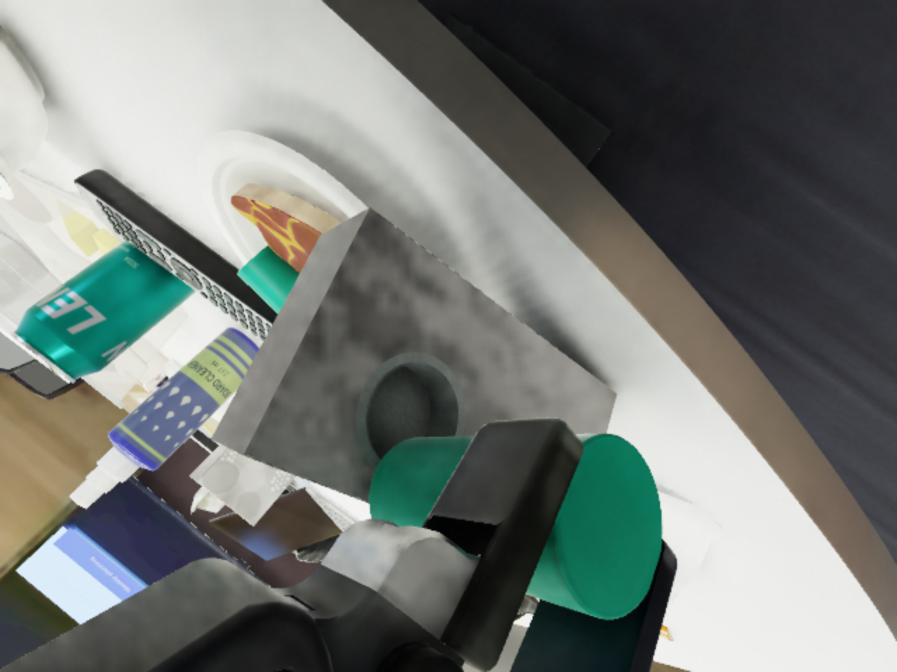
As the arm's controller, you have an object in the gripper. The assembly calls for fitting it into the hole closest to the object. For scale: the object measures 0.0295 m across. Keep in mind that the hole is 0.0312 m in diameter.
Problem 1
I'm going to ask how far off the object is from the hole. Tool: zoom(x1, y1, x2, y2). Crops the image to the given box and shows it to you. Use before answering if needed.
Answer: zoom(160, 152, 680, 672)
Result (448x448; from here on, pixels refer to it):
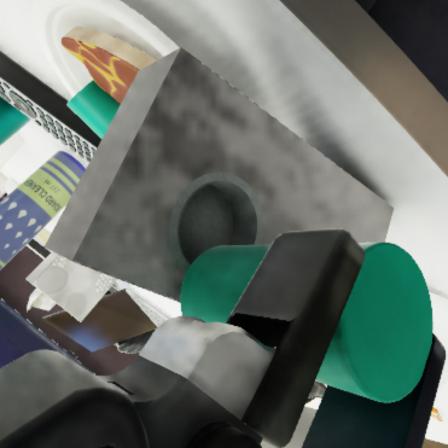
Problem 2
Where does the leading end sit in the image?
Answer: (222, 295)
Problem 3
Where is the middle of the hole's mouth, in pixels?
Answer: (220, 227)
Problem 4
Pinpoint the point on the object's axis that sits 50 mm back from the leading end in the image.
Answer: (352, 313)
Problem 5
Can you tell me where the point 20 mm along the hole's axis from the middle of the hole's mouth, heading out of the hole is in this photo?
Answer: (256, 232)
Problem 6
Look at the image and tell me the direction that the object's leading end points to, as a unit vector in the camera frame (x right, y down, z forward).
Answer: [-0.60, 0.17, 0.78]
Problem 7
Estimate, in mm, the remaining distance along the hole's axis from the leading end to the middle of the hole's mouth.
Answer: 9.7 mm
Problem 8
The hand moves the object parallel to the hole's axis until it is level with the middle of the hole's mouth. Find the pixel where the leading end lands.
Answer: (206, 289)
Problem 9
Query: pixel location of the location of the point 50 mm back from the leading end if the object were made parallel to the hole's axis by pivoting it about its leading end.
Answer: (352, 341)
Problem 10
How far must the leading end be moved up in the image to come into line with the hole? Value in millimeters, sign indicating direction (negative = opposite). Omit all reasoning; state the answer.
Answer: 20.0
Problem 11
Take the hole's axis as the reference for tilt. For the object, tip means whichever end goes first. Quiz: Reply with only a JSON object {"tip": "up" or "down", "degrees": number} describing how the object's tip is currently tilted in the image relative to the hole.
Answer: {"tip": "down", "degrees": 6}
